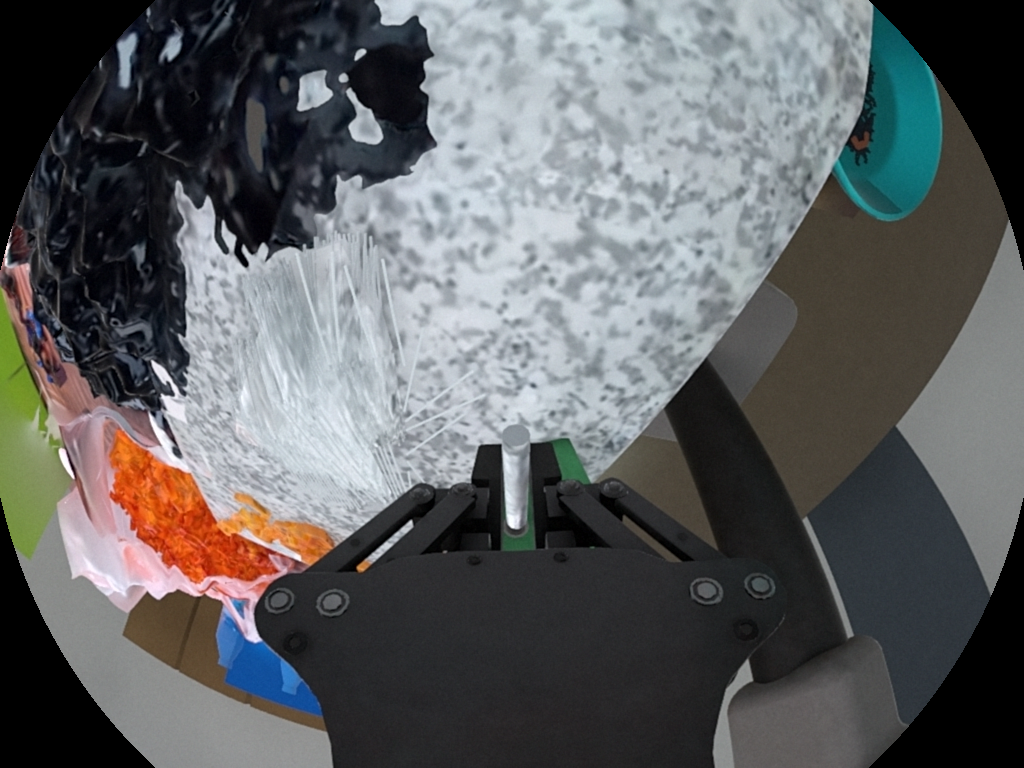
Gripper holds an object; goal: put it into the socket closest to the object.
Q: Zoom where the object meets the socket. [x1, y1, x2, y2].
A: [450, 450, 570, 570]
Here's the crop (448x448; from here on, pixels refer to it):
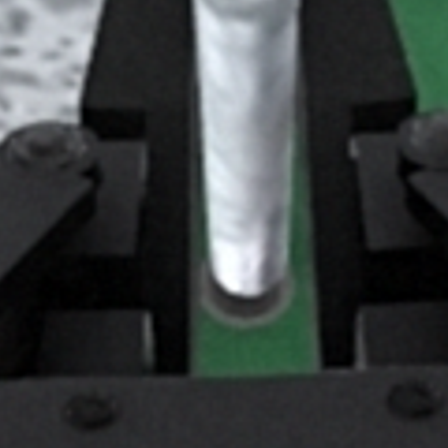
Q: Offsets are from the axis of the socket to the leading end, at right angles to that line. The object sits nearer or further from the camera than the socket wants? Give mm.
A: Nearer, 2.1 mm.
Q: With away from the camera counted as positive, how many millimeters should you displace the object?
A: 2.1 mm
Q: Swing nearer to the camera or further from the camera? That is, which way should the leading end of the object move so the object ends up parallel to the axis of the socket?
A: nearer
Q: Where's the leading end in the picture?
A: (249, 261)
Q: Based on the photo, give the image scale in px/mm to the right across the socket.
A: 8.9
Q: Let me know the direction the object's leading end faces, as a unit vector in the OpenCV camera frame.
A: [0.01, 0.73, 0.68]
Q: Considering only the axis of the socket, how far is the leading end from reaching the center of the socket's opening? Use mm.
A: 9.0 mm
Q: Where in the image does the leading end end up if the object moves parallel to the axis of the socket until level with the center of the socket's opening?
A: (249, 300)
